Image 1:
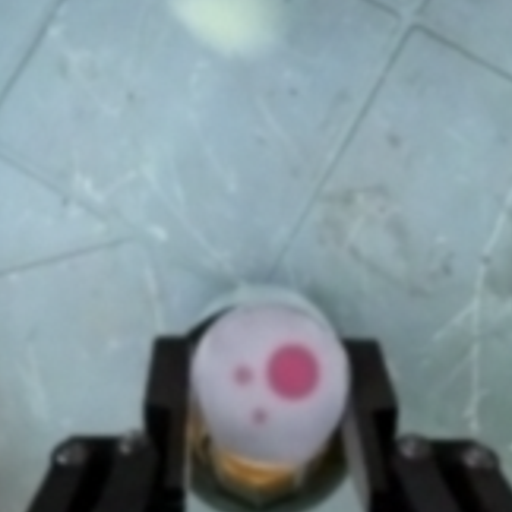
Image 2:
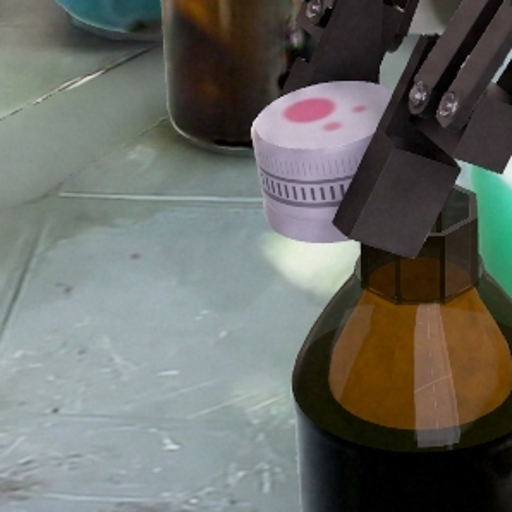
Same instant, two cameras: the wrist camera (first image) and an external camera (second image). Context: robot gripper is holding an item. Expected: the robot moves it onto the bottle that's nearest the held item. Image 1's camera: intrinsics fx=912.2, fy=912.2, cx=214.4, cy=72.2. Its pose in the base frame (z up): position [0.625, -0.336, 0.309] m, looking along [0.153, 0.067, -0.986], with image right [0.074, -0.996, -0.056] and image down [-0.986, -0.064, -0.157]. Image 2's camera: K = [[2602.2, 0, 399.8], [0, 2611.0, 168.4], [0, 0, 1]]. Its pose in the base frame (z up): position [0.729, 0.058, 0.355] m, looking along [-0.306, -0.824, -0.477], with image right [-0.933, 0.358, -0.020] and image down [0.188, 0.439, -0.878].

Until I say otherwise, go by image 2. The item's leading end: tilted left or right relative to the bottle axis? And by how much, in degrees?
7 degrees right
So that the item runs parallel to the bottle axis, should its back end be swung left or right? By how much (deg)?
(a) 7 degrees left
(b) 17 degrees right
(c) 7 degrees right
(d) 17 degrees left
c
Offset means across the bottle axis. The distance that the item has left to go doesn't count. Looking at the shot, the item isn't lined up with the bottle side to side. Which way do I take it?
Right
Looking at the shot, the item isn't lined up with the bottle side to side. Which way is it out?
Left
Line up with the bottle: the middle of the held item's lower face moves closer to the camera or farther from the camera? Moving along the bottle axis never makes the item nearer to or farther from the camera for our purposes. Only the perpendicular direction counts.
Farther
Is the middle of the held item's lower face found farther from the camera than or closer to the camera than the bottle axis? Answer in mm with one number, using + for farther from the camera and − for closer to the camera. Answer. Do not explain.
-4.9
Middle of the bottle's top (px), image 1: (260, 451)
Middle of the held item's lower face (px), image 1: (265, 377)
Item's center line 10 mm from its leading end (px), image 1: (269, 381)
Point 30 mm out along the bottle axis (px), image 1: (258, 496)
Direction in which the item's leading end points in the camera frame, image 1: [-0.01, 0.27, 0.96]
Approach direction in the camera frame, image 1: [0.06, 0.16, 0.99]
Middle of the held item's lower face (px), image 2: (343, 203)
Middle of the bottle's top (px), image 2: (418, 206)
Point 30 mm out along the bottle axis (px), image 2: (416, 61)
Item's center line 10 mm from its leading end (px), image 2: (335, 155)
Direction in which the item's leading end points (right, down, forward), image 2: [0.15, 0.88, 0.46]
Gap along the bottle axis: 3.8 mm
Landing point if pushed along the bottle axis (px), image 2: (344, 221)
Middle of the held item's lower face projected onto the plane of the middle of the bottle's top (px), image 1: (265, 374)
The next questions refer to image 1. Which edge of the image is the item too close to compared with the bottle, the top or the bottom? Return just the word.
top
